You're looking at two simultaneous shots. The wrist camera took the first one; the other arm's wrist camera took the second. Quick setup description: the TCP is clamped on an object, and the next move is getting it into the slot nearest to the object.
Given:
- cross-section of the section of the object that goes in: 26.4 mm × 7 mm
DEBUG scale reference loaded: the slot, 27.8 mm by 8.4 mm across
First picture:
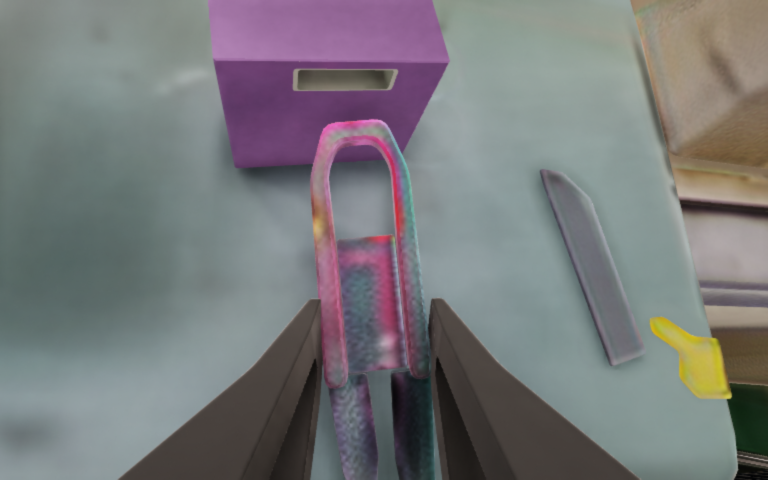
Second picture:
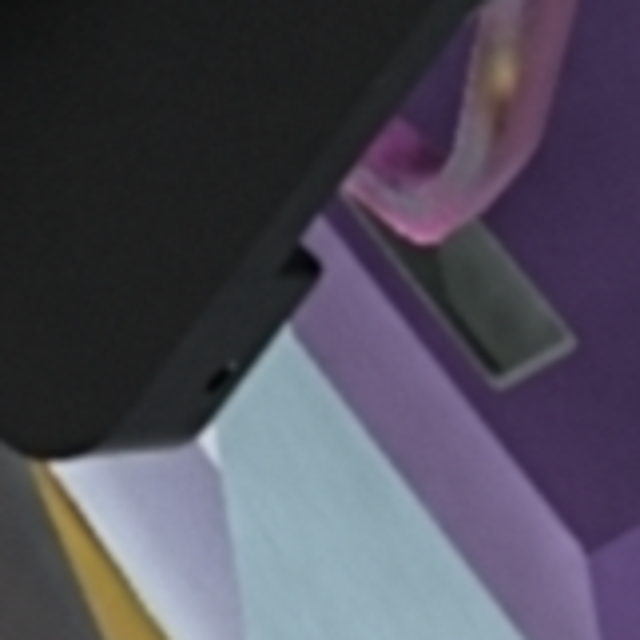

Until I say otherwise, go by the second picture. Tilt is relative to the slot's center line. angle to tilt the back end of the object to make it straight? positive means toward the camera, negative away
+5°

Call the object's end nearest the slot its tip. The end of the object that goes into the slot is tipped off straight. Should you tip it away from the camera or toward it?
away

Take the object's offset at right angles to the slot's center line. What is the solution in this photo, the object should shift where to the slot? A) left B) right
B

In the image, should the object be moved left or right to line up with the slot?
Right

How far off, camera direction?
3.4 mm too close to the camera.

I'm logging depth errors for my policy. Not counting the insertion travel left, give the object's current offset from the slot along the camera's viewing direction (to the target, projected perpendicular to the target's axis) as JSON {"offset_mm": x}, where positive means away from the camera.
{"offset_mm": -3.4}

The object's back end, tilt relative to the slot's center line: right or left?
right

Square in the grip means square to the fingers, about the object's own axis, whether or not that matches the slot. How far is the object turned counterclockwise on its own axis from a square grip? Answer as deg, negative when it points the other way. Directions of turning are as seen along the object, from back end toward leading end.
-1

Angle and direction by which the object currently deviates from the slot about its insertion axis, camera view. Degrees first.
13° counterclockwise

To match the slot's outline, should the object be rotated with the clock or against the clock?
with
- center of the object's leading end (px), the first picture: (354, 124)
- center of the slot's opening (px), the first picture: (345, 80)
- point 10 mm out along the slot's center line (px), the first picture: (351, 108)
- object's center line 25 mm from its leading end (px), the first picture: (363, 217)
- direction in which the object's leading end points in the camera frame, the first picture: [-0.10, -0.99, 0.03]
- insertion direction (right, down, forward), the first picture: [-0.19, -0.94, 0.30]
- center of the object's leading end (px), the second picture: (391, 187)
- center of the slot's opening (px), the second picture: (454, 263)
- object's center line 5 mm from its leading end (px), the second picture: (398, 150)
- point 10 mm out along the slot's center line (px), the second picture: (443, 203)
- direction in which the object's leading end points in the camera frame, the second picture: [-0.01, 0.60, 0.80]
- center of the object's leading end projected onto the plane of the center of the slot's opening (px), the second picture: (415, 301)
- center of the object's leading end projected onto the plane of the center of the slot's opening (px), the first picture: (343, 66)
